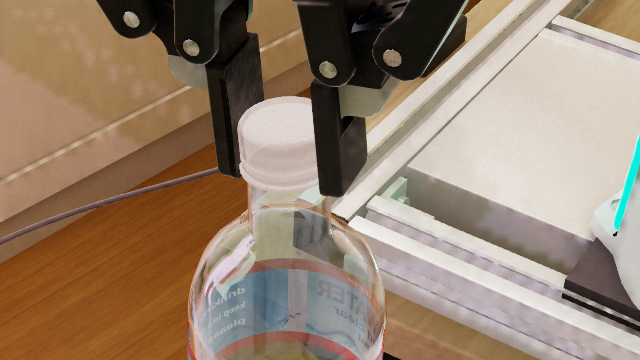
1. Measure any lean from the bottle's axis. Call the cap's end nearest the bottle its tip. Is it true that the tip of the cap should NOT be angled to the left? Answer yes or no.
no

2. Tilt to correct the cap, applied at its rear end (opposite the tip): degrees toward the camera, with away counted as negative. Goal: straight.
3°

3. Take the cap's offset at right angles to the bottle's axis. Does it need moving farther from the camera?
Yes.

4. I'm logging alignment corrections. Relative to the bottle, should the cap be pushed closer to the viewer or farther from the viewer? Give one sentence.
It should be pushed farther from the viewer.

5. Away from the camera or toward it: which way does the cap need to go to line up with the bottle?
away
